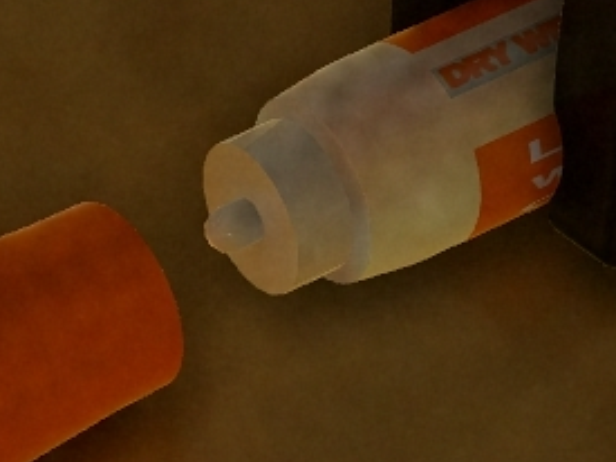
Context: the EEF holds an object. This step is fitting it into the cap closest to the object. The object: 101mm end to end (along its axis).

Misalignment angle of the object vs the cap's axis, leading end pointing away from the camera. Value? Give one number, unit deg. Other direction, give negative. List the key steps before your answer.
Leading end at x=209, y=237
30 mm back along its center line: x=515, y=99
If it were straight, that would be at x=507, y=95
The difference has a component of 5.6 px closer to the camera
At about 6.65 px/mm, that's 5.6 / 6.65 = 0.8 mm
Its rear end leans asin(0.8 / 30) = 2° that way, so its leading end points farther from the camera
Answer: +2
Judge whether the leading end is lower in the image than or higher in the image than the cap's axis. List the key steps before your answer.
Leading end at x=209, y=237, cap at x=122, y=294
Gap along the axis ≈ 8.3 mm
Pushed straight in, it lands at x=123, y=278
Its miss has a component of 14.0 px up in the image
Scale that way ≈ 13.08 px/mm
Offset = 14.0 / 13.08 = 1.1 mm
Answer: Higher
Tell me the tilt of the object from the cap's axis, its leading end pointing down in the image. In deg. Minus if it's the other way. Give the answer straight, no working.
-1
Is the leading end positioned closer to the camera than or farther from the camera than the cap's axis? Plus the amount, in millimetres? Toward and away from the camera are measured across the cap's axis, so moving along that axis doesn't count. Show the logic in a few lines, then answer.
Leading end at x=209, y=237, cap at x=122, y=294
Gap along the axis ≈ 8.3 mm
Pushed straight in, it lands at x=123, y=278
Its miss has a component of 7.3 px closer to the camera
Scale that way ≈ 5.96 px/mm
Offset = 7.3 / 5.96 = 1.2 mm
Answer: 1.2 mm closer
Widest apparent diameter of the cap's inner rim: 180 px
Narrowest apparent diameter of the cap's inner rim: 82 px
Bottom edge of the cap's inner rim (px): x=162, y=376
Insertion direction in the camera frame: [-0.79, 0.41, -0.46]
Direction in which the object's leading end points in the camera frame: [-0.81, 0.39, -0.44]
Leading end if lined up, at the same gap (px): x=208, y=253
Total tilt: 2 degrees
